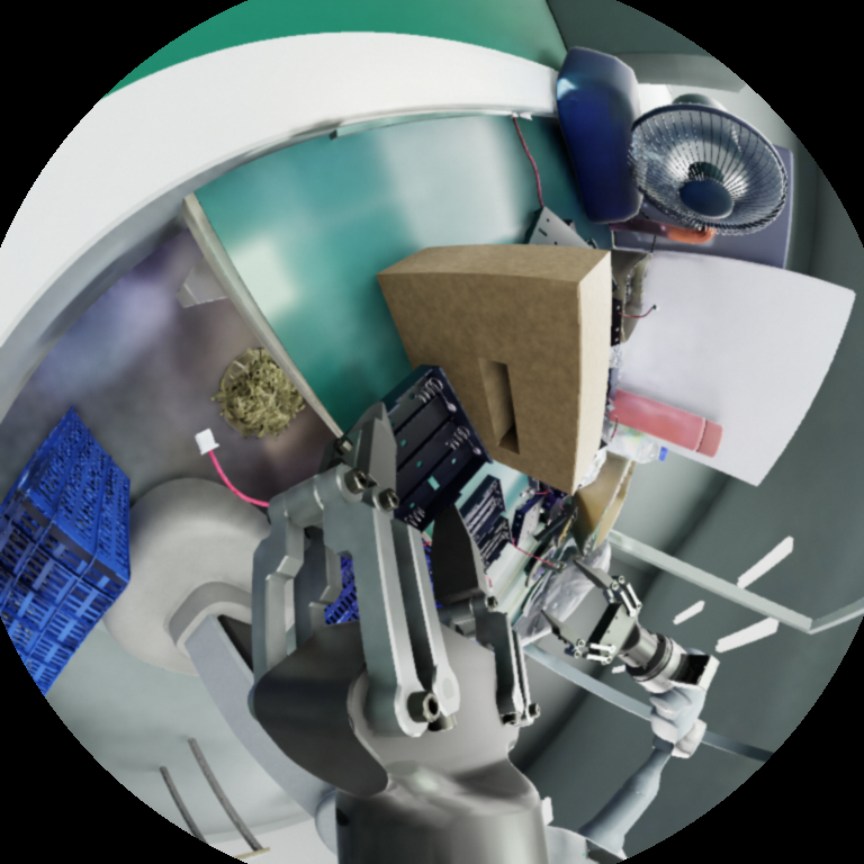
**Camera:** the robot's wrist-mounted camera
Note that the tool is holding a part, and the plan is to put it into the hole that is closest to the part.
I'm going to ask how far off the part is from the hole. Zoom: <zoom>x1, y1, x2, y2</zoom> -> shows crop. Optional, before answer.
<zoom>330, 180, 640, 490</zoom>
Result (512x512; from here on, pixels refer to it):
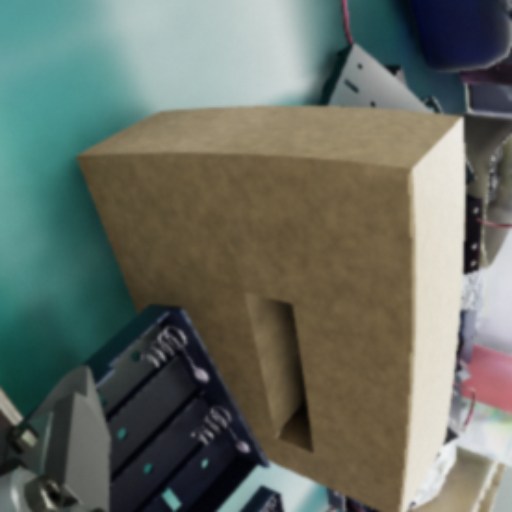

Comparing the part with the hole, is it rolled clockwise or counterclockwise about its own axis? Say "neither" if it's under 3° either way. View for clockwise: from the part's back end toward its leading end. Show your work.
Across its leading end, its midline runs from (167, 303) to (256, 458)
Matched to the hole, that would run from (185, 307) to (240, 450)
So it's rolled about 13° counterclockwise
So: counterclockwise

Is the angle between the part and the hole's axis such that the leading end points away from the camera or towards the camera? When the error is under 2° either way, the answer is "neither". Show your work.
If it were straight, the part would be seen about 61° from end-on
It's seen about 67° from end-on
Its back end leans 67 - 61 = 6° away from the camera, so its leading end points towards the camera
So: towards

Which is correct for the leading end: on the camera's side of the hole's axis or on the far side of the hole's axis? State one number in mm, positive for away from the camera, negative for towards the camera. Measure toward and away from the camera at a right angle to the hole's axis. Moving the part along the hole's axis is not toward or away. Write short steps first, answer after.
Leading end at (217, 388), hole at (283, 380)
Gap along the axis ≈ 18.9 mm
Pushed straight in, it lands at (253, 350)
Its miss has a component of 2.0 px towards the camera
Scale that way ≈ 1.81 px/mm
Offset = 2.0 / 1.81 = 1.1 mm
So: -1.1

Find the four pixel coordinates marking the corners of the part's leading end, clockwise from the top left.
(151, 301), (185, 304), (272, 464), (240, 451)

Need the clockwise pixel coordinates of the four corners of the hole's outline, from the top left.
(243, 291), (292, 303), (313, 453), (275, 437)

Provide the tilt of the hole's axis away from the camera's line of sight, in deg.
55

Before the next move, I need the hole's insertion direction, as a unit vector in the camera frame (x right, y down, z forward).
[0.64, -0.66, 0.40]

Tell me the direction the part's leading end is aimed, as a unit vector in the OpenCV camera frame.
[0.67, -0.68, 0.30]

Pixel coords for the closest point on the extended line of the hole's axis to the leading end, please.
(249, 420)

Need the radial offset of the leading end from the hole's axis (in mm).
13.4
